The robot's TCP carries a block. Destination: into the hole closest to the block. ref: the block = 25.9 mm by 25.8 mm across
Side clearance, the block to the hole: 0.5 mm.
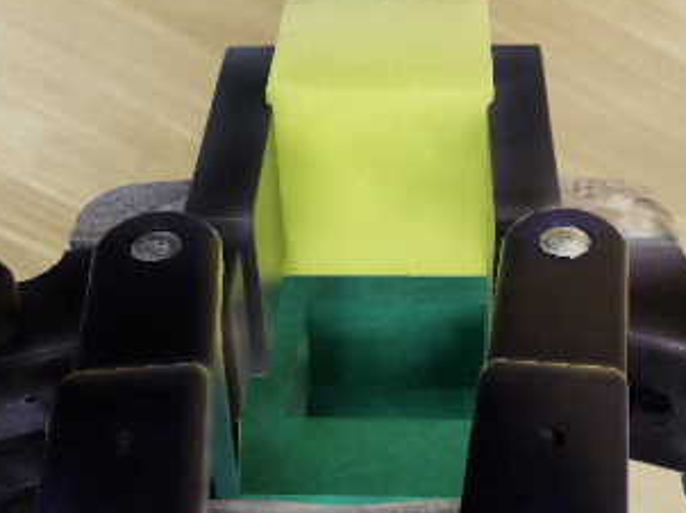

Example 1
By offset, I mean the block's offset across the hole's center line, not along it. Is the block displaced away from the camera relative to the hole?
No
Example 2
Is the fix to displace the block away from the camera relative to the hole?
Yes
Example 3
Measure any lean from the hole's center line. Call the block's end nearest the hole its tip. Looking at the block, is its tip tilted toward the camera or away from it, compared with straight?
away
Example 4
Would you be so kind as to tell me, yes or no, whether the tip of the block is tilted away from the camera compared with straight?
Yes
